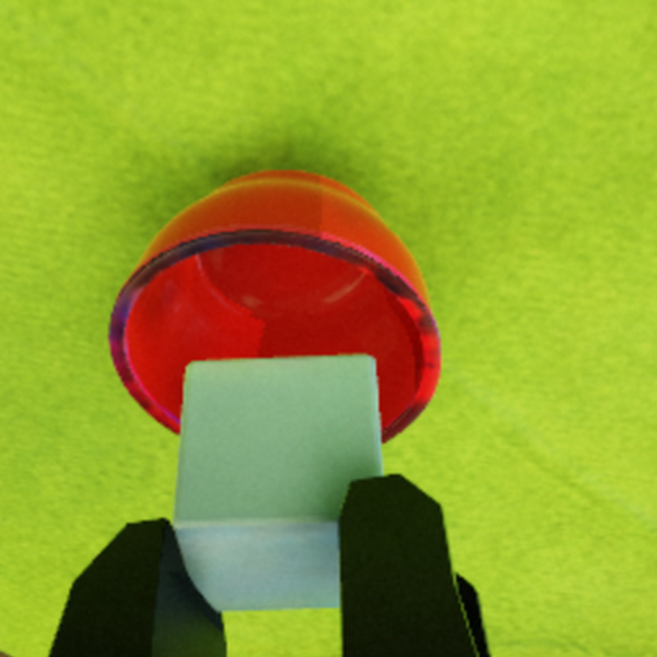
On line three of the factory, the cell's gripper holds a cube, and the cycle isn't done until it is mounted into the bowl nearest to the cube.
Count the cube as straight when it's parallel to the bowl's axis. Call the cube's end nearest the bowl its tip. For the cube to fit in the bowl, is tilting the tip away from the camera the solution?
Yes
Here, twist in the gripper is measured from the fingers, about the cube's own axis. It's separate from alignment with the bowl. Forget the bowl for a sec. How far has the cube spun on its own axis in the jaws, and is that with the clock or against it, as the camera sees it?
14 degrees with the clock
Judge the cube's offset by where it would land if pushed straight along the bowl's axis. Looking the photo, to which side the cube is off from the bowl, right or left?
Right
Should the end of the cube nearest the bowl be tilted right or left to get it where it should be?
right
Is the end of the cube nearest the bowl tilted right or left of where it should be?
left
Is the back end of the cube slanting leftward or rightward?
It slants rightward.
